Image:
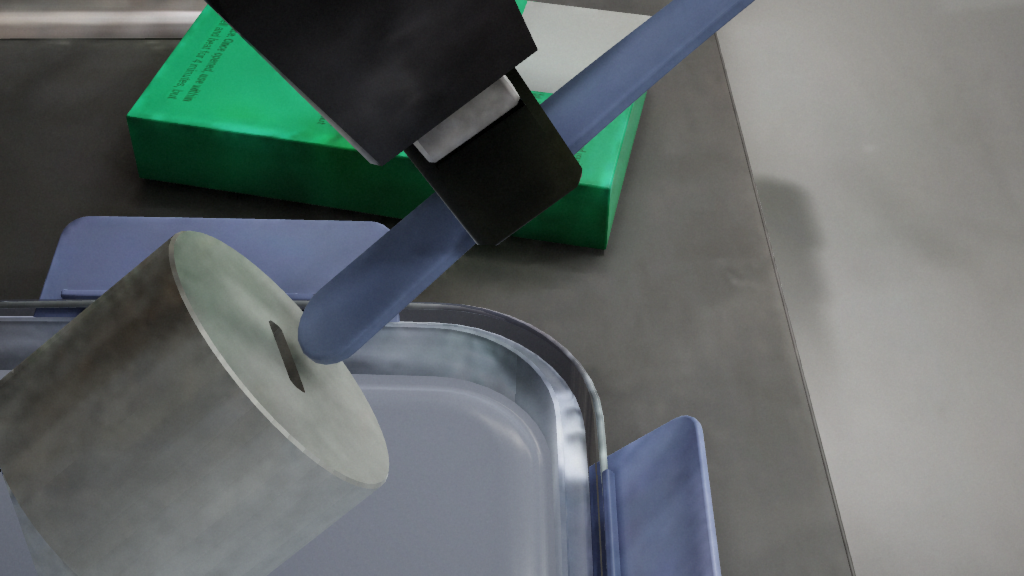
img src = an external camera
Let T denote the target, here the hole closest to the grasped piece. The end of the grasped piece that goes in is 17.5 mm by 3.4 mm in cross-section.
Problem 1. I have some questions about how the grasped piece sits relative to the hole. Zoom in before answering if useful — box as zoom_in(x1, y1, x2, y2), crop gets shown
zoom_in(250, 170, 520, 440)
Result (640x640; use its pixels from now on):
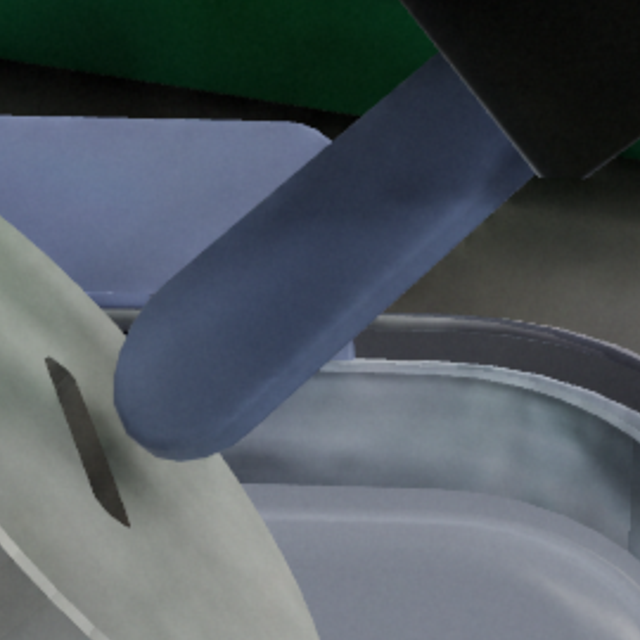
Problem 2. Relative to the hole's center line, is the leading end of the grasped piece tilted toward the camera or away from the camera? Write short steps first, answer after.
If it were straight, the grasped piece would be seen about 74° from end-on
It's seen about 77° from end-on
Its rear end leans 77 - 74 = 3° away from the camera, so its leading end points toward the camera
=> Toward
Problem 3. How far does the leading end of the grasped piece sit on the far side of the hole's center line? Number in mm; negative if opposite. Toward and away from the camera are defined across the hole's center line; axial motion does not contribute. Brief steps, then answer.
Leading end at [126, 426], hole at [86, 438]
Gap along the axis ≈ 2.6 mm
Pushed straight in, it lands at [99, 448]
Its miss has a component of 4.2 px away from the camera
Scale that way ≈ 3.91 px/mm
Offset = 4.2 / 3.91 = 1.1 mm
=> 1.1
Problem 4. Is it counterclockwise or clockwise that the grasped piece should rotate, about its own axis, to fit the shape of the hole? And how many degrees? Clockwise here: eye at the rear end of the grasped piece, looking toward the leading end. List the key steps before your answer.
Across its leading end, its midline runs from [115, 417] to [137, 435]
Matched to the hole, that would run from [115, 418] to [137, 435]
So it's rolled about 1° clockwise
=> 1° counterclockwise
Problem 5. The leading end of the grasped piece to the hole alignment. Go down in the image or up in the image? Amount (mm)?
1.2 mm up
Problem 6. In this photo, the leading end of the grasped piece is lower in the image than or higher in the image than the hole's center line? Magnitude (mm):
1.2 mm lower
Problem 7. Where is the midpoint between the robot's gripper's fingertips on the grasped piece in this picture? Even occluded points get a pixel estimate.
[621, 19]
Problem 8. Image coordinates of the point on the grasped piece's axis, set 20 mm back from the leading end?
[332, 253]
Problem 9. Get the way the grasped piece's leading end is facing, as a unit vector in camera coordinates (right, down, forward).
[-0.76, 0.64, 0.08]
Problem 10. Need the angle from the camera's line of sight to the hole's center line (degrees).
73
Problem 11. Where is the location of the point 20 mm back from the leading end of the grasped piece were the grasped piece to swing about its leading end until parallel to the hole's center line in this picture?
[333, 259]
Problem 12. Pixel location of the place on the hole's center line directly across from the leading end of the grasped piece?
[113, 416]
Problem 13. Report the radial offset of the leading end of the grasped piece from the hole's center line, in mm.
1.6
